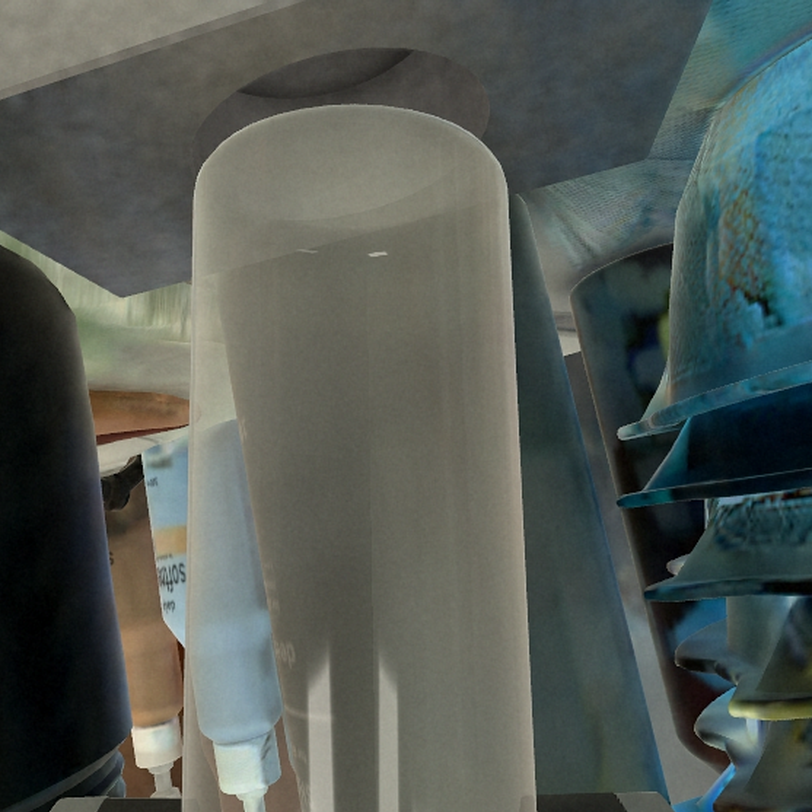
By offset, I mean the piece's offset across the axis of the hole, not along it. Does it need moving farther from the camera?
Yes.

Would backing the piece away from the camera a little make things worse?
No

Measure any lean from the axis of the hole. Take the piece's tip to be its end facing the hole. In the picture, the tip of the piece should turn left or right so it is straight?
left
